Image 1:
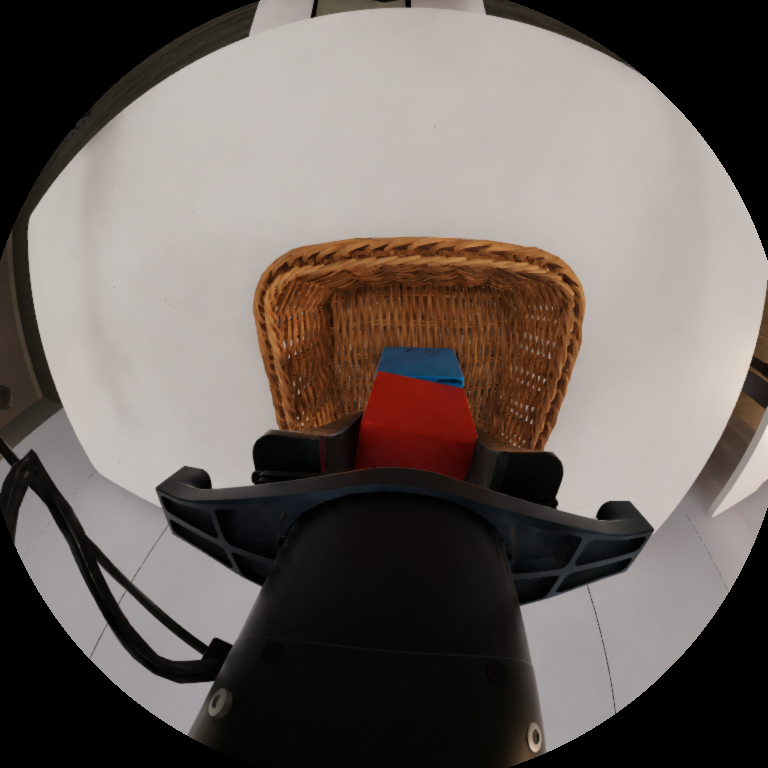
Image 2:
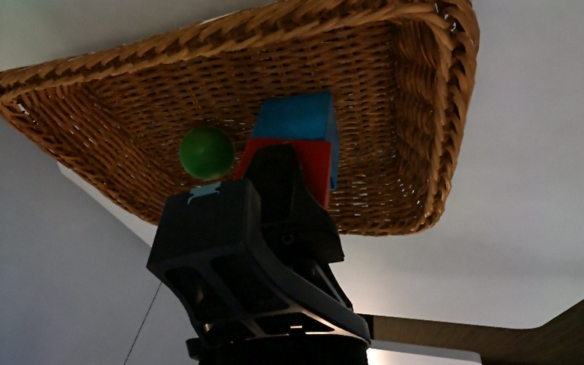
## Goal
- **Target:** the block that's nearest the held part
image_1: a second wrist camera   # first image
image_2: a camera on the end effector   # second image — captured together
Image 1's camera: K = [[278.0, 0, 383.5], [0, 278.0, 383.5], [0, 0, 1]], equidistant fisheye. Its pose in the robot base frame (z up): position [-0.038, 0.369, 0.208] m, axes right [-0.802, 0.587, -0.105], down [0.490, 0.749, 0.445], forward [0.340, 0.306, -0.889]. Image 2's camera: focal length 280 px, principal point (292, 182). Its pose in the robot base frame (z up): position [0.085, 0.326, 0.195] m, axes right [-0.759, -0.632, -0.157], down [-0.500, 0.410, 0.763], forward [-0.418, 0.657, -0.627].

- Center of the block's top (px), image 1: (417, 415)
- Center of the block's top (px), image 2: (294, 168)
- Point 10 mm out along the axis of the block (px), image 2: (291, 179)
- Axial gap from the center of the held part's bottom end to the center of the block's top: 1.5 mm
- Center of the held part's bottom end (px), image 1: (412, 416)

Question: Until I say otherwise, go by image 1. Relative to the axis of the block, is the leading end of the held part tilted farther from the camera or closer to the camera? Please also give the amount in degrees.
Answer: 0 deg
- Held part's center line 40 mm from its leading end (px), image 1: (409, 462)

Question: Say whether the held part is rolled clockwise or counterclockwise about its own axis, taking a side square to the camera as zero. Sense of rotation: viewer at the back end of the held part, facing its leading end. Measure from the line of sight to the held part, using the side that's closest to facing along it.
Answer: Clockwise
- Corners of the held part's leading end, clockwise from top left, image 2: (249, 136), (331, 140), (329, 192), (262, 187)
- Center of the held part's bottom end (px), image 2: (292, 166)
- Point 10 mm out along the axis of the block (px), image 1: (417, 424)
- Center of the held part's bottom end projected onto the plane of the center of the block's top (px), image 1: (412, 414)
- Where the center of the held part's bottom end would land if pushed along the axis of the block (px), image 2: (293, 165)
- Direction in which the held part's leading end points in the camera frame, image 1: [0.11, -0.45, 0.89]

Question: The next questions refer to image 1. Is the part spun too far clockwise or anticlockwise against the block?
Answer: clockwise
